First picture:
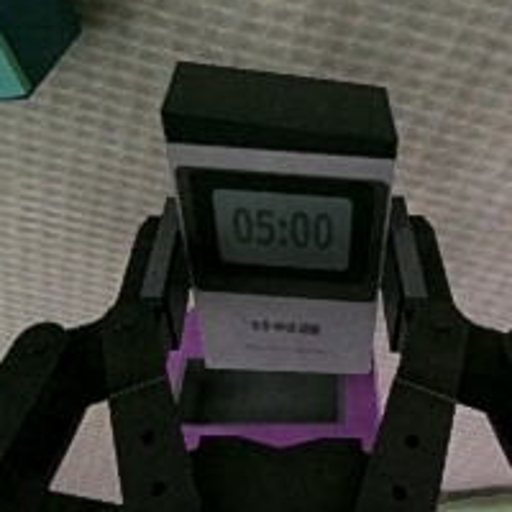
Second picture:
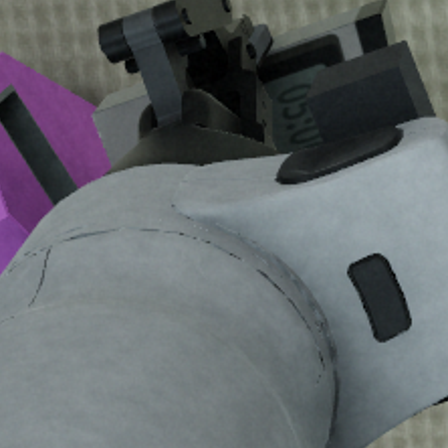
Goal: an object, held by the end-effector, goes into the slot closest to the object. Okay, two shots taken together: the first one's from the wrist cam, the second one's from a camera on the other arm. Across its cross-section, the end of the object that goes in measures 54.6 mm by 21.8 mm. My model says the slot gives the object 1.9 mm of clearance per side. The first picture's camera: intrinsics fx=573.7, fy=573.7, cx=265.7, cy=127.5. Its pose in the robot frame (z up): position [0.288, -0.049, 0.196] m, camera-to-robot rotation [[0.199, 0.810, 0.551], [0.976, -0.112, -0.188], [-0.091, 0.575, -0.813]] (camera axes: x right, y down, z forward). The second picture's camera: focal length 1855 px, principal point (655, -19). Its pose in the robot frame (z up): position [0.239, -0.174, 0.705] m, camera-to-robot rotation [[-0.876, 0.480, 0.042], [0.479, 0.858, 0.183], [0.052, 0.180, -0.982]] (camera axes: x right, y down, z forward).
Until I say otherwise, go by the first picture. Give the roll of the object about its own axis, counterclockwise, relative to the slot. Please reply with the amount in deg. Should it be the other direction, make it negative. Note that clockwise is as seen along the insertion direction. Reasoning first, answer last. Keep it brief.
Across its leading end, its midline runs from (209, 339) to (366, 345)
Matched to the slot, that would run from (209, 336) to (366, 348)
So it's rolled about 2° counterclockwise
Answer: +2
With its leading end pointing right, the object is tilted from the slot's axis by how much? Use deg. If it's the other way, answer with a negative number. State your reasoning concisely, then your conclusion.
Leading end at (287, 342)
50 mm back along its center line: (291, 243)
If it were straight, that would be at (257, 240)
The difference has a component of 30.5 px right
At about 3.4 px/mm, that's 30.5 / 3.4 = 9.0 mm
Its rear end leans asin(9.0 / 50) = 10° that way, so its leading end points left
Answer: -10
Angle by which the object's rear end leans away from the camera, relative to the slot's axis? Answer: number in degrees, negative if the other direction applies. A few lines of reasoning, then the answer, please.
Leading end at (287, 342)
50 mm back along its center line: (291, 243)
If it were straight, that would be at (257, 240)
The difference has a component of 11.6 px closer to the camera
At about 2.44 px/mm, that's 11.6 / 2.44 = 4.8 mm
Its rear end leans asin(4.8 / 50) = 6° that way, so its leading end points farther from the camera
Answer: -6
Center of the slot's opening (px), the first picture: (257, 388)
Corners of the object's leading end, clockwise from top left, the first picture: (212, 312), (363, 317), (369, 375), (205, 368)
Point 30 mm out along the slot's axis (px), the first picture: (238, 337)
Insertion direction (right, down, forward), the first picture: [0.20, 0.81, 0.55]
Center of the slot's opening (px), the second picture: (50, 171)
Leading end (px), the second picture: (126, 175)
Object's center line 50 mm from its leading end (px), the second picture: (263, 133)
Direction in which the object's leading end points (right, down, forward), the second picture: [-0.96, 0.29, 0.03]
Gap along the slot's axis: 20.1 mm
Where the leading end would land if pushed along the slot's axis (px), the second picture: (76, 203)
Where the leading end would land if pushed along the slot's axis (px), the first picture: (297, 375)
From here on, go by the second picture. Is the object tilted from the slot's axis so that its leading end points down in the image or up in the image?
Up
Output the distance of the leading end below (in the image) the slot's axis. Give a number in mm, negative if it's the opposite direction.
+13.9
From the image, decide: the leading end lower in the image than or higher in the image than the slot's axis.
Lower
